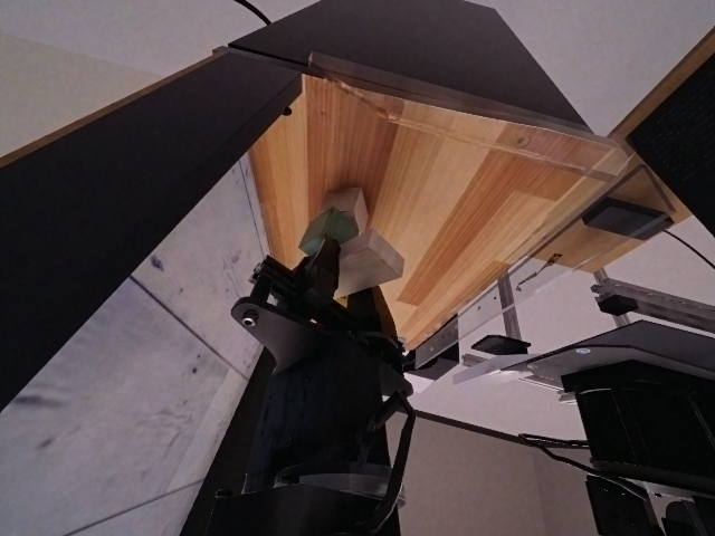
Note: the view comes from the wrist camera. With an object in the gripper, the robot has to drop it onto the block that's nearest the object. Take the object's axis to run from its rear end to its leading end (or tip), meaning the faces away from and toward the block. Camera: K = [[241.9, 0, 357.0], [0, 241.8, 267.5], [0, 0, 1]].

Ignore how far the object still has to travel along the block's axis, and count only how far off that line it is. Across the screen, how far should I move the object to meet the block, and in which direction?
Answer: 12.5 mm to the left
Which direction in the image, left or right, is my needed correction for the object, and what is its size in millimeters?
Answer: Left, 12.5 mm
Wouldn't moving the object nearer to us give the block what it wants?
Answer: No
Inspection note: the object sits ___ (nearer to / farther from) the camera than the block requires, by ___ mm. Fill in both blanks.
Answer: Nearer to, 4.5 mm
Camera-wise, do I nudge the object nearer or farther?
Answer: farther
